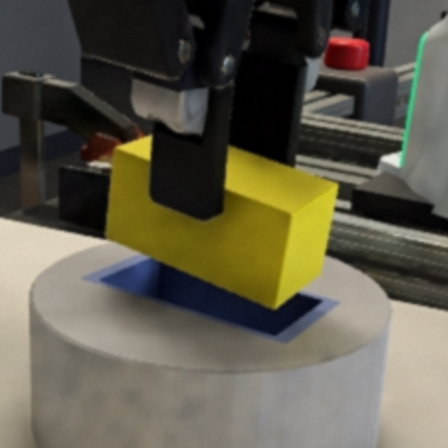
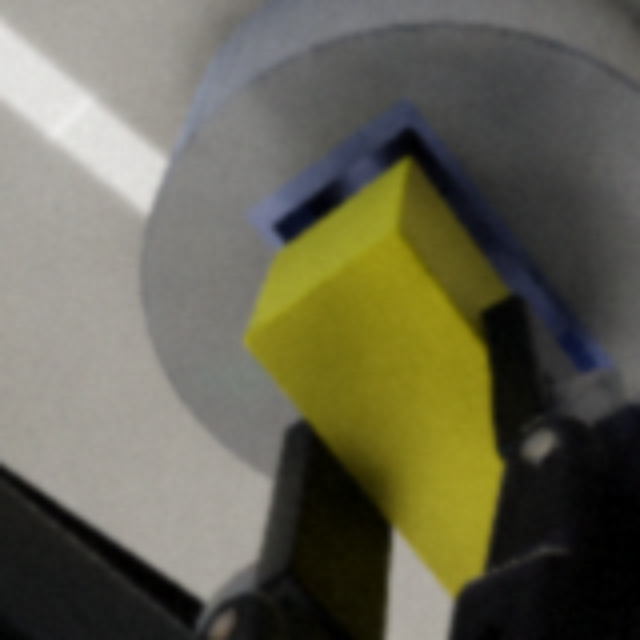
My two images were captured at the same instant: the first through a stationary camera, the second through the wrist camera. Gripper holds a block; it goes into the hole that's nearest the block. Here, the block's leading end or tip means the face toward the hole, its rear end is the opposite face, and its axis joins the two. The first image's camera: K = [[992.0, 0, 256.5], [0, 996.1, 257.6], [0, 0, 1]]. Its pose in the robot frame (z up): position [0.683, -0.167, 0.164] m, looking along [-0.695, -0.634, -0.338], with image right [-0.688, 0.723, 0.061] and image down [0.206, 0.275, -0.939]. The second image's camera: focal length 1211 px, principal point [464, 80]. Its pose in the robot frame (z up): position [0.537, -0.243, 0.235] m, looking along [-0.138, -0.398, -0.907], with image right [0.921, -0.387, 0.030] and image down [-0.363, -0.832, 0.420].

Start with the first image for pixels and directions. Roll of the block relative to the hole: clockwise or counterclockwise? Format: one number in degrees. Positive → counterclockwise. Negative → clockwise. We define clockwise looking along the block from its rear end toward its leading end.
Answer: 0
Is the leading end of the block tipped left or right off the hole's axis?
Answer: Left
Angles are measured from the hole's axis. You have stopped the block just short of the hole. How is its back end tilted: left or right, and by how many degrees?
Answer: Right, 4°
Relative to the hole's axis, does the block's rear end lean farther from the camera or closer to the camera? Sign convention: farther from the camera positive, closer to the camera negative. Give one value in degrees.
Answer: -6
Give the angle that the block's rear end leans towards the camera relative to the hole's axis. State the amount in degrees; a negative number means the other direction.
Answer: +6
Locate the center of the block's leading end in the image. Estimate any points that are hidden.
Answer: [214, 257]
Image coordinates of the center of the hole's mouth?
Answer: [212, 291]
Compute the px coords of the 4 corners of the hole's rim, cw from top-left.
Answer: [96, 279], [161, 253], [329, 302], [273, 336]
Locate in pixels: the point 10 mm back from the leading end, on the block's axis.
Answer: [218, 226]
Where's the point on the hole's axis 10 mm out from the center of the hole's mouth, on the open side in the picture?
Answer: [214, 259]
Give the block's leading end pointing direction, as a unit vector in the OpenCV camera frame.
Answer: [-0.12, 0.90, 0.43]
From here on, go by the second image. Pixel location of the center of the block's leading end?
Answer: [439, 334]
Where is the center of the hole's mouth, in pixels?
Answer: [440, 298]
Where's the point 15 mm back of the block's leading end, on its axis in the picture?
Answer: [439, 382]
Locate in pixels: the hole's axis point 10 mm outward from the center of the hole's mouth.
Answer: [441, 332]
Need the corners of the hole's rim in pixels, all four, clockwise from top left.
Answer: [263, 218], [413, 126], [605, 373], [464, 449]
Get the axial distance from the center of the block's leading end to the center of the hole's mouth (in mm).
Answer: 10.4
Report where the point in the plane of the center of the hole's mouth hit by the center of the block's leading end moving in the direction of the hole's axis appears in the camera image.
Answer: [439, 299]
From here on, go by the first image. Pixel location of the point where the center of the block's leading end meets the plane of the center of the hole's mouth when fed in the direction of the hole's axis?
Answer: [212, 290]
